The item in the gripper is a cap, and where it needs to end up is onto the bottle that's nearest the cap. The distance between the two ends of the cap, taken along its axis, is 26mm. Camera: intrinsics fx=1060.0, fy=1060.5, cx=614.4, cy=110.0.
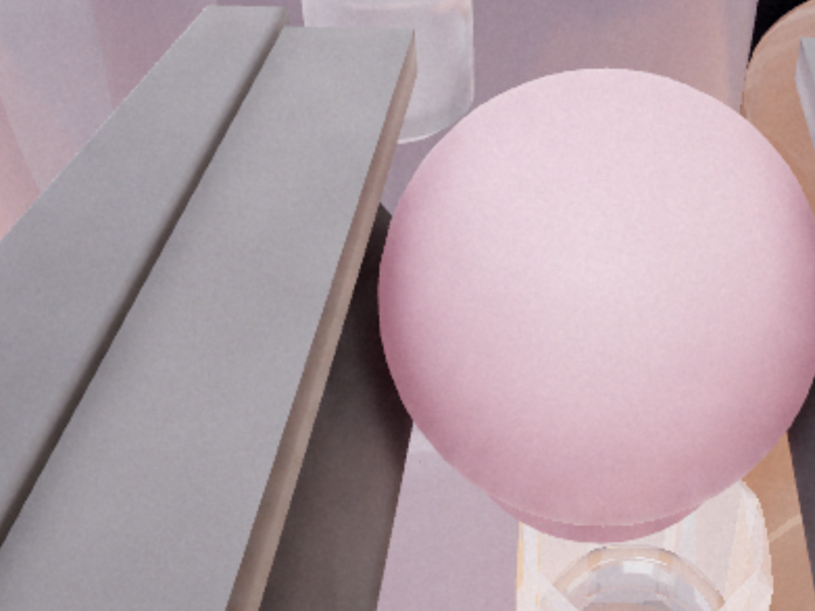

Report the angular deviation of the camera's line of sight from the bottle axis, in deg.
35 degrees
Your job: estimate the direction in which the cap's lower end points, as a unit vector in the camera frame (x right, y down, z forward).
[-0.03, 0.68, 0.73]
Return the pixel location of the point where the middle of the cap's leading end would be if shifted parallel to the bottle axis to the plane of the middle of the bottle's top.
(594, 501)
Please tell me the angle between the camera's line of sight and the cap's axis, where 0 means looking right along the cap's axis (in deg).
28 degrees
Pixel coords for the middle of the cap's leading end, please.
(599, 399)
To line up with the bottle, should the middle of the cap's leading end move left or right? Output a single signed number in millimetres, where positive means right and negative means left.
+3.8
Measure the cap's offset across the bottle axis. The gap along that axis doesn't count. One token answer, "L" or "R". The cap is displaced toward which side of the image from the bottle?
L
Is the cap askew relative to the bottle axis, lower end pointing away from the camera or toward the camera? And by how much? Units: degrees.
away, 13 degrees
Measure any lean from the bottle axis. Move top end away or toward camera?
away
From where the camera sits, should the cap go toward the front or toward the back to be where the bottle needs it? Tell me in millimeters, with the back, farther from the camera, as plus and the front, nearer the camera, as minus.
-2.1 mm
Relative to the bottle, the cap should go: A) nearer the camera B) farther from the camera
A
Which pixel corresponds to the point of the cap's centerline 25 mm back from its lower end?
(609, 153)
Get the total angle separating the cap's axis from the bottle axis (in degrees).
13 degrees
